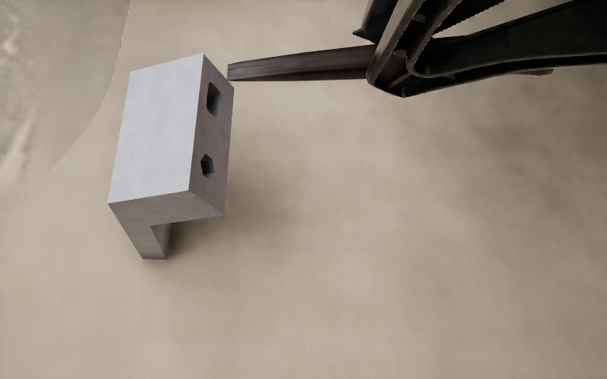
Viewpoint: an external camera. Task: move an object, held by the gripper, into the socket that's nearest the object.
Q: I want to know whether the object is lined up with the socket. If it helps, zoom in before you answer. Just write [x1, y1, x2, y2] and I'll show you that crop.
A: [160, 0, 340, 180]
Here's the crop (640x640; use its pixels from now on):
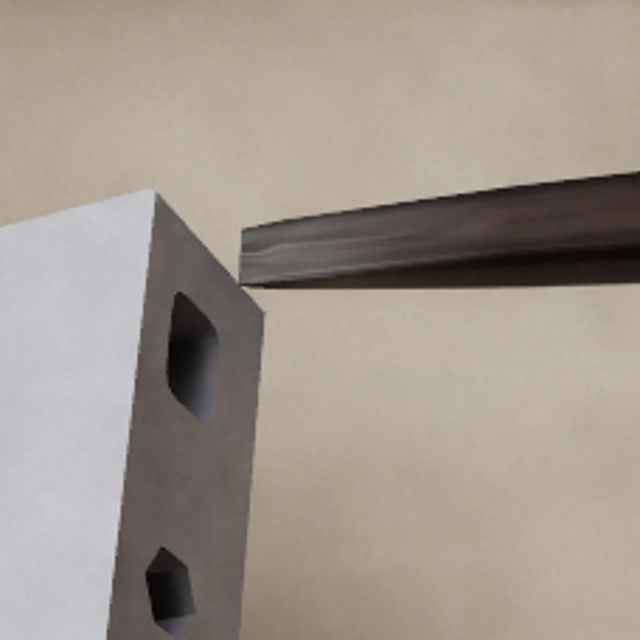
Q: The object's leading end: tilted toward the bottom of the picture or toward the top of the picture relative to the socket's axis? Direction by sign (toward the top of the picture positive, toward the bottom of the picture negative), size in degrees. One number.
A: +9
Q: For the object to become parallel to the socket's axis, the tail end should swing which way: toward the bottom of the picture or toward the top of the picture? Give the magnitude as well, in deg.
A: 9 degrees up
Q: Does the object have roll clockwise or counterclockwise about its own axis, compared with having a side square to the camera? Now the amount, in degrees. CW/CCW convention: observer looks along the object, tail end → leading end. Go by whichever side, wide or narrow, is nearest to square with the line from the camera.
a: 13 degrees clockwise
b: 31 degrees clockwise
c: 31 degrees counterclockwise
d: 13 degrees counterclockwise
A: b
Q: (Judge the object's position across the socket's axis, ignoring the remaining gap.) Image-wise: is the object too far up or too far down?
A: Too far up
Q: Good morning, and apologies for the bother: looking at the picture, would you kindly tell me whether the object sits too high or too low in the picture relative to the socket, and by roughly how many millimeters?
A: Too high, by 7.1 mm
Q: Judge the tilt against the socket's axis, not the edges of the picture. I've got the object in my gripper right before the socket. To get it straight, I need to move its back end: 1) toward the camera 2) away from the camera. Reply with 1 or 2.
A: 1
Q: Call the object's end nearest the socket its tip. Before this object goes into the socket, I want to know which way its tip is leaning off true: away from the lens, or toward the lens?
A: Toward the lens
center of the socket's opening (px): (193, 359)
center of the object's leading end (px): (240, 257)
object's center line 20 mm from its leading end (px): (483, 239)
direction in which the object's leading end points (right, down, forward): [-0.99, 0.04, 0.14]
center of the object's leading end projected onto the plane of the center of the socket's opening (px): (172, 274)
